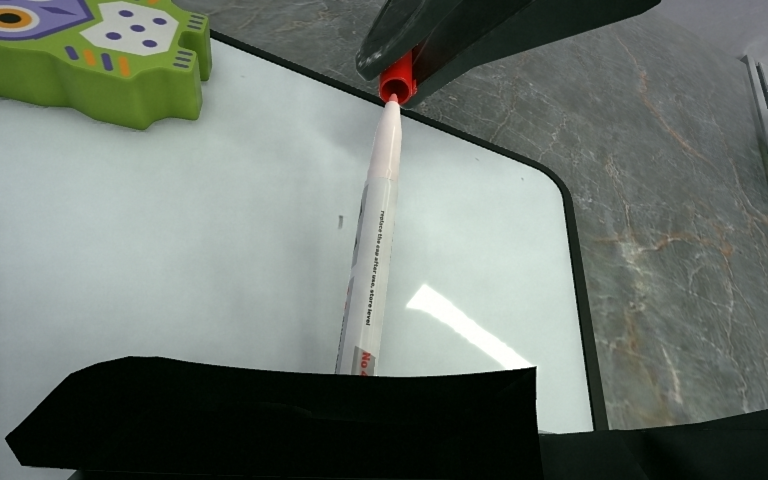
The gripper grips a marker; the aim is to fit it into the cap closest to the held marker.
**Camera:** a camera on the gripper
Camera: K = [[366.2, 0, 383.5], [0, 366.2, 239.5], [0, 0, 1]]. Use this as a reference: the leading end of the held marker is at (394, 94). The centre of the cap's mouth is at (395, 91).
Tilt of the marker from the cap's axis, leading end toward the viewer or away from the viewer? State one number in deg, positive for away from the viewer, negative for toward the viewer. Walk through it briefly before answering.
Leading end at (394, 94)
50 mm back along its center line: (373, 242)
If it were straight, that would be at (391, 220)
The difference has a component of 27.2 px away from the viewer
At about 2.26 px/mm, that's 27.2 / 2.26 = 12.0 mm
Its tail end leans asin(12.0 / 50) = 14° that way, so its leading end points toward the viewer
Answer: -14

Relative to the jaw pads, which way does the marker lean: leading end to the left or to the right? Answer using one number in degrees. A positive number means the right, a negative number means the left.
1

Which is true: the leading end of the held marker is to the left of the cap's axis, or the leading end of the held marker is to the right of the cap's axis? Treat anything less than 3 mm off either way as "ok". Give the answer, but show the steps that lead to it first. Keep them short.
Leading end at (394, 94), cap at (395, 91)
Gap along the axis ≈ 1.6 mm
Pushed straight in, it lands at (394, 91)
Its miss has a component of 1.0 px to the left
Scale that way ≈ 3.13 px/mm
Offset = 1.0 / 3.13 = 0.3 mm
Answer: ok
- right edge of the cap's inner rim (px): (409, 91)
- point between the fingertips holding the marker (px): (351, 379)
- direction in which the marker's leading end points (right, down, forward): [0.12, -0.93, 0.34]
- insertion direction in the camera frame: [0.03, -0.83, 0.56]
